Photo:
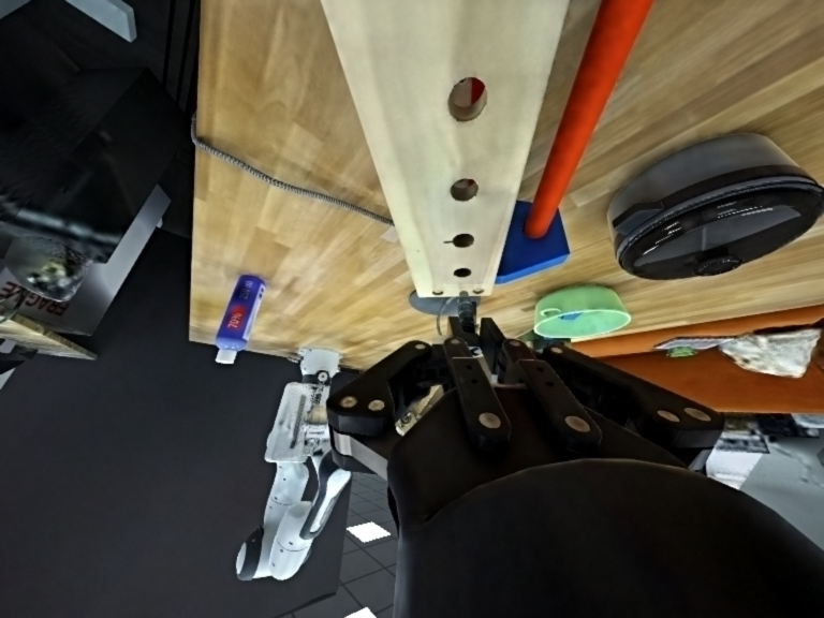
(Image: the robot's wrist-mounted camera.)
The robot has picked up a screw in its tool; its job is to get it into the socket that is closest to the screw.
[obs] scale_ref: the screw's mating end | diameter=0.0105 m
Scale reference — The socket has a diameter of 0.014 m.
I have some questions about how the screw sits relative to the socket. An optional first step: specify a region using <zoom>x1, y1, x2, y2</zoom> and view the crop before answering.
<zoom>420, 250, 540, 370</zoom>
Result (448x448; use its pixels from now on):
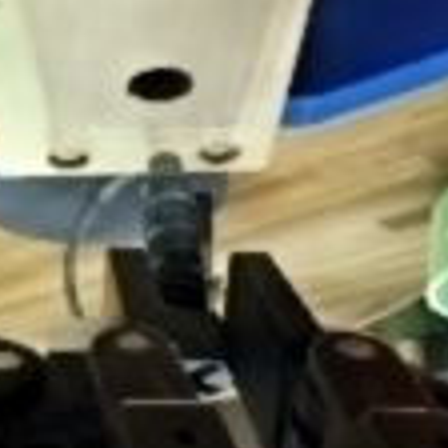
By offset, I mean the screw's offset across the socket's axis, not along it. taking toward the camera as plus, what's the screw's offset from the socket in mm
-3.4 mm
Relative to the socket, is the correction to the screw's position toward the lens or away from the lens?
Toward the lens
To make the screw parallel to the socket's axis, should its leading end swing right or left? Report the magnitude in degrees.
right, 3°
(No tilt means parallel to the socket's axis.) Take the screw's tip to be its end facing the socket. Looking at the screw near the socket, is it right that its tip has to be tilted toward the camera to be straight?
Yes
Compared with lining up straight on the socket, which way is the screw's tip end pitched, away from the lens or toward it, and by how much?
Away from the lens, 12°
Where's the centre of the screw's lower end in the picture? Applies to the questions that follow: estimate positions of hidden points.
[164, 162]
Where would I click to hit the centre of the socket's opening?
[160, 86]
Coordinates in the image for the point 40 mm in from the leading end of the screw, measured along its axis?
[180, 326]
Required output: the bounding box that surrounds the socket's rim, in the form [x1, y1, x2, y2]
[128, 68, 193, 102]
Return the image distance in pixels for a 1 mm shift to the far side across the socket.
2.4
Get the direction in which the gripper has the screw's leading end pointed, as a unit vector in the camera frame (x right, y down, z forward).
[0.05, -0.81, 0.58]
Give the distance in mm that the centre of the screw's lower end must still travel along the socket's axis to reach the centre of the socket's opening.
16.8 mm
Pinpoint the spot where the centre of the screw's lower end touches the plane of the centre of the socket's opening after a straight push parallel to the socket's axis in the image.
[161, 94]
